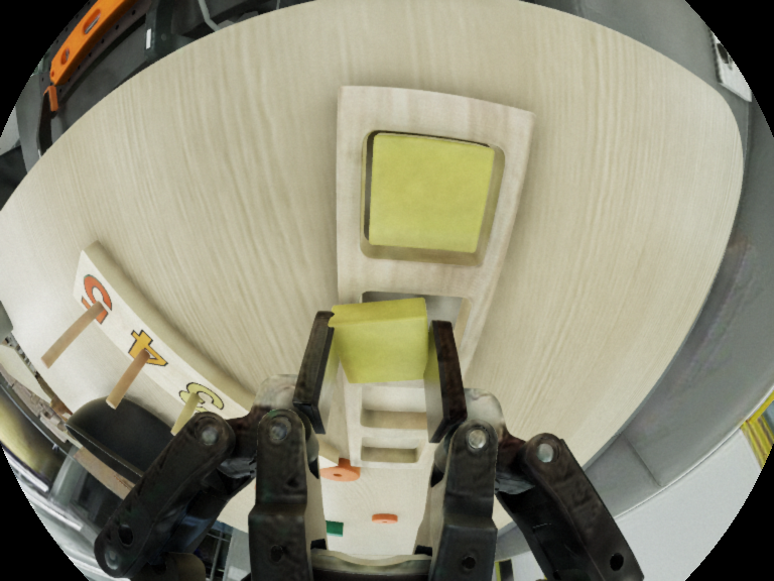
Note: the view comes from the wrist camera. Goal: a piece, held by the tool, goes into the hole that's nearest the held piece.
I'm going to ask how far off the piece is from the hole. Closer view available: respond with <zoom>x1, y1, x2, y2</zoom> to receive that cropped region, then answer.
<zoom>270, 160, 570, 460</zoom>
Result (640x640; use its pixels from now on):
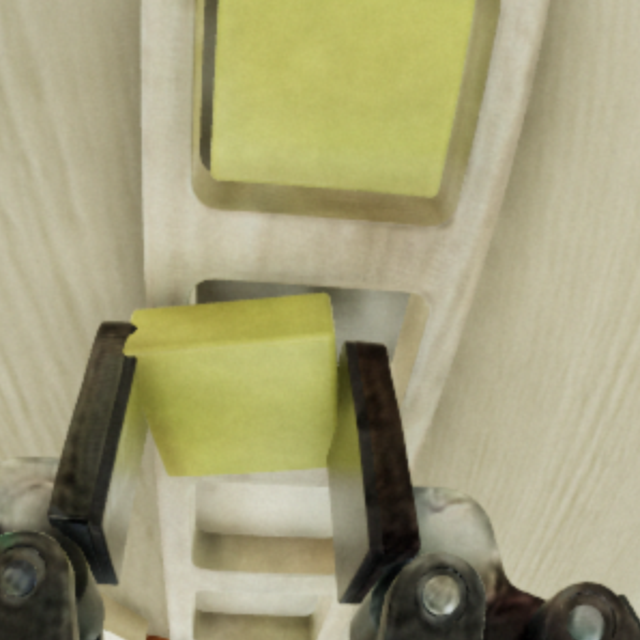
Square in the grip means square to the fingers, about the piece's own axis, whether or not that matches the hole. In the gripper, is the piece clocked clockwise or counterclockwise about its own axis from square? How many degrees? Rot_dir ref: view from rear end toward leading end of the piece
11.5° counterclockwise
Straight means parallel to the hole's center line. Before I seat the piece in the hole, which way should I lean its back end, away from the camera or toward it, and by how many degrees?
Toward the camera, by 2.6 degrees.
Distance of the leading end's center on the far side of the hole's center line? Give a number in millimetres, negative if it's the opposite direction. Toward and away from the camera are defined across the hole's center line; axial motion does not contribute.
-2.8
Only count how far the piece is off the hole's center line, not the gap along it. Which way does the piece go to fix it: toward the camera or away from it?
Away from the camera, 2.8 mm.
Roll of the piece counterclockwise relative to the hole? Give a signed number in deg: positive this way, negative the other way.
11.5
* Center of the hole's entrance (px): (301, 377)
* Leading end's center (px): (242, 370)
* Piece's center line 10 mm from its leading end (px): (240, 414)
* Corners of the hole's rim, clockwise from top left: (189, 277), (435, 294), (386, 452), (187, 442)
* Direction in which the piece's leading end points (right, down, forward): [0.02, -0.59, 0.81]
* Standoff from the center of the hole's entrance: 1.0 mm
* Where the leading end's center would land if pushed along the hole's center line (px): (242, 366)
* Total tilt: 2.6°
